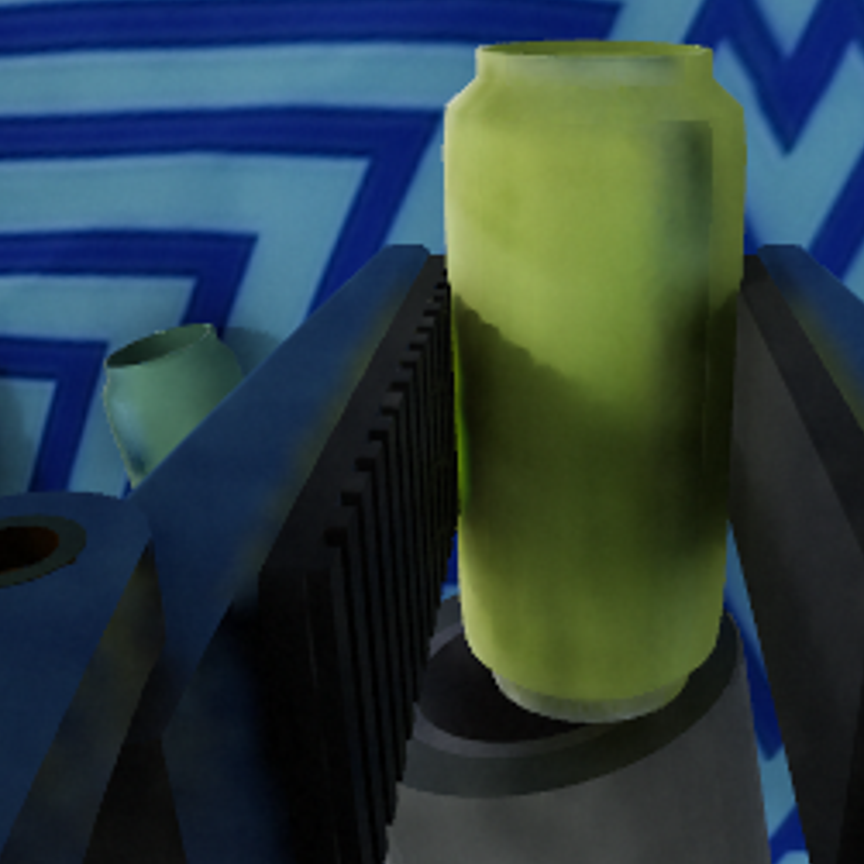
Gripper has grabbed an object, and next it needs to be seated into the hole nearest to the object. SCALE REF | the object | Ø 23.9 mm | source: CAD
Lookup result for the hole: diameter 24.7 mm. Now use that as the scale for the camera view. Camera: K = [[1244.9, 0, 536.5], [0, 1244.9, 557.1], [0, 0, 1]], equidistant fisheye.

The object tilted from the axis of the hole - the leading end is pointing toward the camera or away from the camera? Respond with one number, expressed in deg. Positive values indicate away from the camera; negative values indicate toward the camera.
1

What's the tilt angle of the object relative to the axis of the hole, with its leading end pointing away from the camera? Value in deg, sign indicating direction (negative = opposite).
1

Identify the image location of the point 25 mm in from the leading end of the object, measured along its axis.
[593, 417]

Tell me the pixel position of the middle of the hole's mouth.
[535, 667]

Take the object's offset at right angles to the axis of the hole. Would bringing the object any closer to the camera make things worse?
Yes

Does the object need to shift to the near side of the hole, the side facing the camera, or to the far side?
far

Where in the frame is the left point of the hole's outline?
[414, 694]

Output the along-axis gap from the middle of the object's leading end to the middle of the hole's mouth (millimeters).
3

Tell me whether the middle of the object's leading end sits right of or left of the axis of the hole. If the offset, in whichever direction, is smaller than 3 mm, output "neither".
Right

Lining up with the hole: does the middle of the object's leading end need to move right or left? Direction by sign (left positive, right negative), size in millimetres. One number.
5

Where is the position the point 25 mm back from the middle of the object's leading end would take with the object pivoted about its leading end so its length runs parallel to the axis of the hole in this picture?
[537, 422]

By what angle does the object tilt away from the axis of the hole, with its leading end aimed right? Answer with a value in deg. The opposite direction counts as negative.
-11

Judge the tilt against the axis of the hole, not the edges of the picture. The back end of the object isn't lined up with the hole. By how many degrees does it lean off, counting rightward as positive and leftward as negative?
+11°

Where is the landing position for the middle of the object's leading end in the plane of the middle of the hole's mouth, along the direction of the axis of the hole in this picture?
[595, 689]

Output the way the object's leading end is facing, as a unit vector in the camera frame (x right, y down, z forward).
[0.01, 0.89, 0.47]

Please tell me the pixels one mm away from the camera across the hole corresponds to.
5.3

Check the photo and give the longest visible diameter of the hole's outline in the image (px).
248

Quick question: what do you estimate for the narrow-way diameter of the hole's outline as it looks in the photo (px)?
131

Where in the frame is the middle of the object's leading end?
[590, 666]

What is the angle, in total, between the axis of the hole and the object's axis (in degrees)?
11
